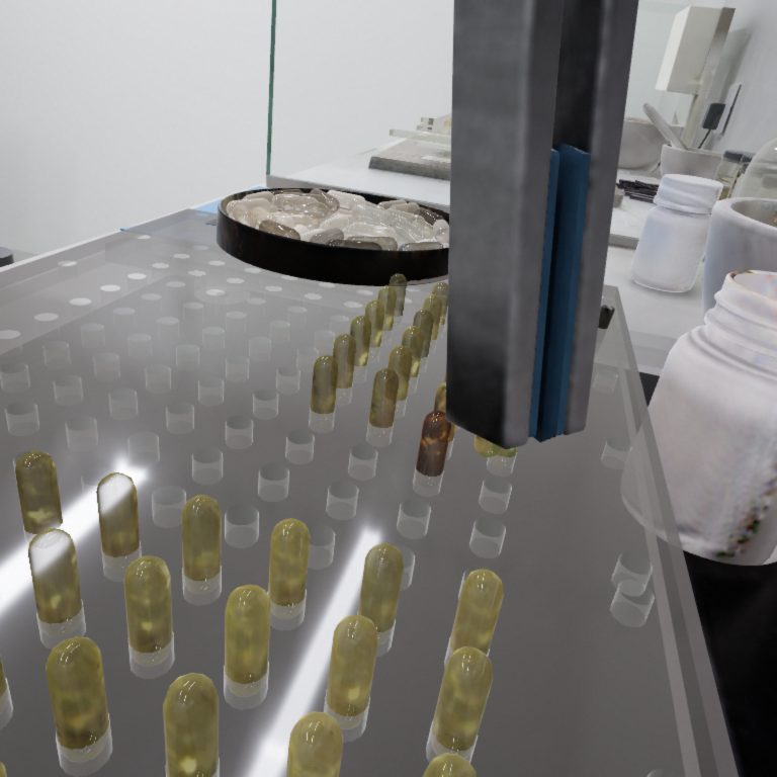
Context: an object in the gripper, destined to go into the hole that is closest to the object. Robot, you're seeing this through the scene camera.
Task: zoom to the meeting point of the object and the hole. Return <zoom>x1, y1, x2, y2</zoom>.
<zoom>420, 420, 530, 530</zoom>
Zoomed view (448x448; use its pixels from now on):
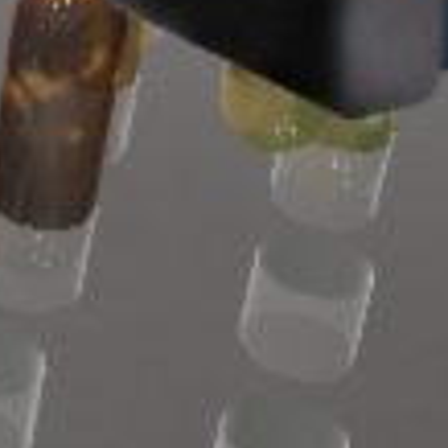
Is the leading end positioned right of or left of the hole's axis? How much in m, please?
0.004 m left
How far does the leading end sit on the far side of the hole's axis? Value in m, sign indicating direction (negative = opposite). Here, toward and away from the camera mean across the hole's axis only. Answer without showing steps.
0.003
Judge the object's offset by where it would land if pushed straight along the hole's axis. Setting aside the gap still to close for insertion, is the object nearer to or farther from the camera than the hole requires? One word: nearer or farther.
farther
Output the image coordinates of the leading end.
(266, 144)
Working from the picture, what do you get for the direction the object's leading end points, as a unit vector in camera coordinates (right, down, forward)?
[-0.12, 0.89, 0.45]
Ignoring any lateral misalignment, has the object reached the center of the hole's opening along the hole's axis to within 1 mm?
No
